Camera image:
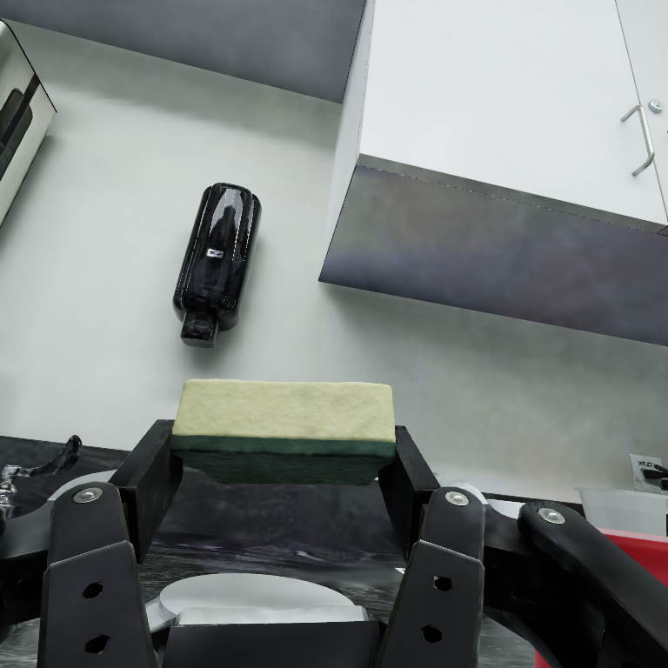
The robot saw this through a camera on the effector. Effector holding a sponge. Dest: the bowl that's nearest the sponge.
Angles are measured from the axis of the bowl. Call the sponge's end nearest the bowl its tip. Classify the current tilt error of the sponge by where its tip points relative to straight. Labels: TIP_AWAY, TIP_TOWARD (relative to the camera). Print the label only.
TIP_TOWARD

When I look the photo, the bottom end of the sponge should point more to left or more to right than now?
left

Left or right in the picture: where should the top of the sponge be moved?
Right

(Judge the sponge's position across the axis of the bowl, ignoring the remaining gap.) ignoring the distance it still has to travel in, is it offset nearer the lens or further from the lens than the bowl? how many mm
further from the lens, 4.4 mm

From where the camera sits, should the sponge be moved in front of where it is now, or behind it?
in front

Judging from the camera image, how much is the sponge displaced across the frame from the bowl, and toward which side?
2.6 mm toward the right

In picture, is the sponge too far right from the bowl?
Yes

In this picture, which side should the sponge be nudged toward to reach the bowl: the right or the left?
It should be nudged toward the left.
